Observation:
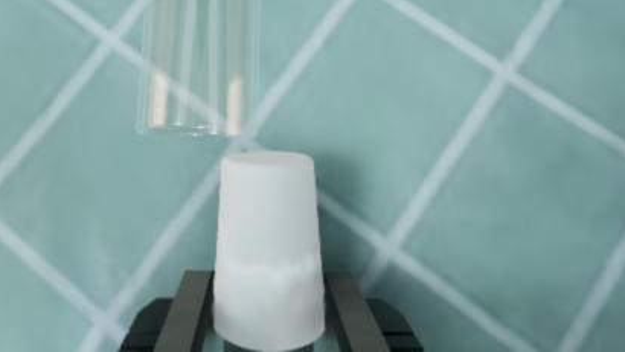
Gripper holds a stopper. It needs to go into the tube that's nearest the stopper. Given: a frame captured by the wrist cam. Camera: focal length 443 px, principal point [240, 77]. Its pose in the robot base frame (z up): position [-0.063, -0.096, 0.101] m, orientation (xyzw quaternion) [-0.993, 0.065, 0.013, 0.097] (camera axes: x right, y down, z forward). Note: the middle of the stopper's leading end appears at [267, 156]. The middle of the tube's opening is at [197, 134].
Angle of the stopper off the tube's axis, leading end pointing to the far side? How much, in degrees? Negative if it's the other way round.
-10
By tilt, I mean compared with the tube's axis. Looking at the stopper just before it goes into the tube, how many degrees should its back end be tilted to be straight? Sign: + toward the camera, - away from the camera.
+10°
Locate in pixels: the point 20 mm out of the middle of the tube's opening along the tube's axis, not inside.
[191, 262]
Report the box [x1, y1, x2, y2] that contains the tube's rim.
[141, 129, 252, 137]
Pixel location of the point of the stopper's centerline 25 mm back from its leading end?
[268, 302]
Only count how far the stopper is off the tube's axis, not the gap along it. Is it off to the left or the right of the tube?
right
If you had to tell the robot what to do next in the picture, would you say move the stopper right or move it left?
I'd say move it left.
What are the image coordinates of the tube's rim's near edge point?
[192, 130]
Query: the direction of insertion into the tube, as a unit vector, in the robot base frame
[0.15, 0.99, 0.00]
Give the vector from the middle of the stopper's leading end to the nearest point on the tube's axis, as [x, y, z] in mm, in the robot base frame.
[-11.5, 1.8, 5.3]
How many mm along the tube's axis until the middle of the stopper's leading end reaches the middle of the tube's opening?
3.3 mm
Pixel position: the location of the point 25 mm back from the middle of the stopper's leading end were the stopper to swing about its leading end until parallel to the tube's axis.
[265, 312]
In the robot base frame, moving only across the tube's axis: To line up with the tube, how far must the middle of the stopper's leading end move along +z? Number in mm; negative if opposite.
5.3
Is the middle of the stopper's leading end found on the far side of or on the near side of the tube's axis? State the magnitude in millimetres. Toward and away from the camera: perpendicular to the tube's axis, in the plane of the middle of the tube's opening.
Unclear from this view: somewhere between 2.0 mm to the near side and 9.0 mm to the far side. A closer look or another angle would help.
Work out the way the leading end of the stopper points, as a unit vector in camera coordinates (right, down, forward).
[-0.01, -1.00, 0.02]
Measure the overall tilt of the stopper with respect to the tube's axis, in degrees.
10 degrees
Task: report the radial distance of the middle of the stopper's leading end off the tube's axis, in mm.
12.8 mm
